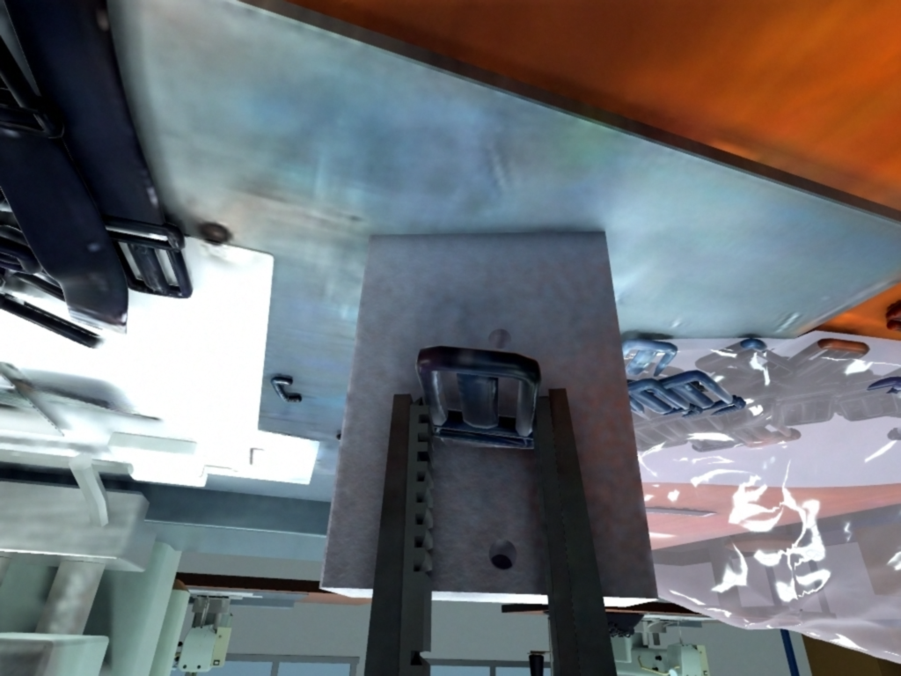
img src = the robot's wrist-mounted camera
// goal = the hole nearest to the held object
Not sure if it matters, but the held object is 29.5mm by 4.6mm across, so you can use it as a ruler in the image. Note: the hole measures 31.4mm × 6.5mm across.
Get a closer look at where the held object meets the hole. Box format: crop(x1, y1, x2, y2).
crop(370, 300, 620, 550)
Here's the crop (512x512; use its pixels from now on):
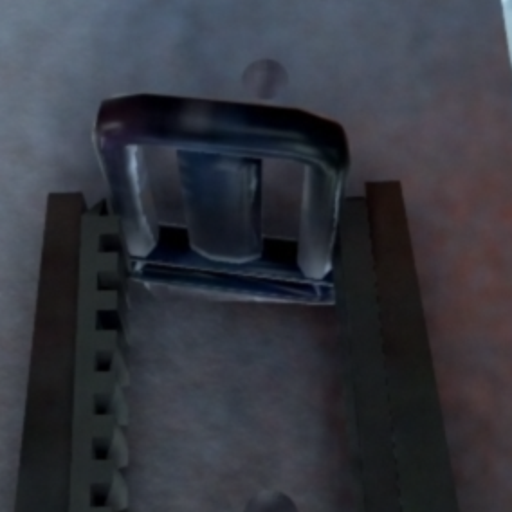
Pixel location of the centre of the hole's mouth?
[267, 276]
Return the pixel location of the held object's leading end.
[229, 281]
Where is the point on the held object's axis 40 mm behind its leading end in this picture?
[219, 132]
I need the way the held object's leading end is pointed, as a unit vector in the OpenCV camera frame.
[0.08, 0.50, 0.86]
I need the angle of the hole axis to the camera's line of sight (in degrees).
19°
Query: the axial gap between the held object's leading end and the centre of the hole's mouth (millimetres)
4 mm
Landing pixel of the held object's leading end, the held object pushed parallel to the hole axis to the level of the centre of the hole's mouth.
[229, 290]
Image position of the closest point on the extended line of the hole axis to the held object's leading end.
[268, 267]
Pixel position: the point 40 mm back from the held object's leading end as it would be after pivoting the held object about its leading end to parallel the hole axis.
[225, 137]
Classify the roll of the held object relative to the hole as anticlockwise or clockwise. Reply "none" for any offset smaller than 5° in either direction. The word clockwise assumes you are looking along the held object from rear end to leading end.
clockwise
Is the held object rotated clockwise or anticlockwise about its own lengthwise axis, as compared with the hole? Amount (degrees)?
clockwise, 7°
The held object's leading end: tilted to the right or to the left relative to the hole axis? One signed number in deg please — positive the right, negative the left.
1
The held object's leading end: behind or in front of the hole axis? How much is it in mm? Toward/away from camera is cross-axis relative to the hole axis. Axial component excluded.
in front, 2 mm
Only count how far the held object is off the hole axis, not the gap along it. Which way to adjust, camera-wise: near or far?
Far.
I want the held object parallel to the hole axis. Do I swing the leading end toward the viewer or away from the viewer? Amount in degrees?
away, 1°
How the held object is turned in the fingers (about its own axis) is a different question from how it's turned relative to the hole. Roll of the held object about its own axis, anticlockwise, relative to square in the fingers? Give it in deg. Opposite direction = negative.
-9
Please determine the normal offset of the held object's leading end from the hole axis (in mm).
5 mm
